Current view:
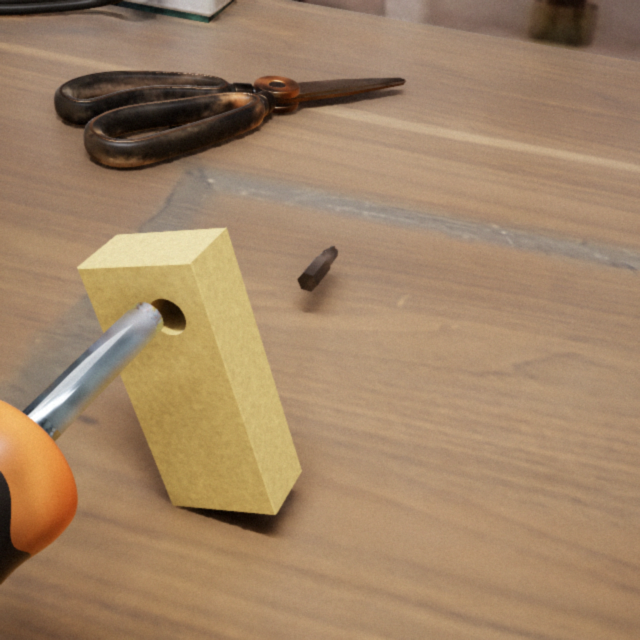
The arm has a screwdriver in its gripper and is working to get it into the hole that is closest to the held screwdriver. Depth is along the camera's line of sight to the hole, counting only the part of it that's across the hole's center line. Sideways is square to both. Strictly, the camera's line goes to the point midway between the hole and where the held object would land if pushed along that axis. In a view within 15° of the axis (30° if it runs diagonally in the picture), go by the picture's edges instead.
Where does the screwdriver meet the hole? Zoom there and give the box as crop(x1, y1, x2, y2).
crop(60, 220, 240, 400)
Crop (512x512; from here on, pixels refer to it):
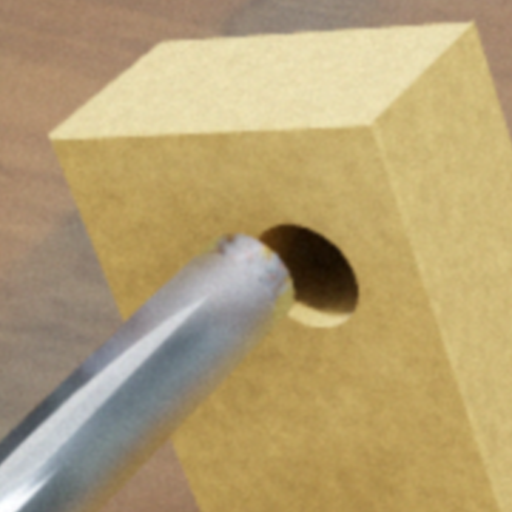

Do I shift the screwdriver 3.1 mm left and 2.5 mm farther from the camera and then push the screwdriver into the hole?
Not yet. That move goes the wrong way. Shift the screwdriver 3.1 mm right and 2.5 mm farther from the camera. Then guide it straight in.

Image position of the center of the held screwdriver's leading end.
(249, 277)

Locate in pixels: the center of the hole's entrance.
(305, 276)

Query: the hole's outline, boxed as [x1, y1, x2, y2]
[252, 224, 358, 327]

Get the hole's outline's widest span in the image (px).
121

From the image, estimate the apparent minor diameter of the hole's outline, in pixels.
85

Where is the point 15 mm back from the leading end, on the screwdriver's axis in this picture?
(143, 383)

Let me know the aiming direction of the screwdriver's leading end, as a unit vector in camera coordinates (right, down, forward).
[0.37, -0.52, 0.77]

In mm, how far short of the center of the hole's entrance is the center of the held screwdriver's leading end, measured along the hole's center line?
6.8 mm

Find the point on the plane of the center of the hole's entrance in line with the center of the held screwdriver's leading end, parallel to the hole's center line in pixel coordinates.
(292, 233)

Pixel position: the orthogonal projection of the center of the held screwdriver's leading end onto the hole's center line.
(262, 320)

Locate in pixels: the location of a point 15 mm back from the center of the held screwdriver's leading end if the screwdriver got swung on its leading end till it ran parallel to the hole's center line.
(144, 381)
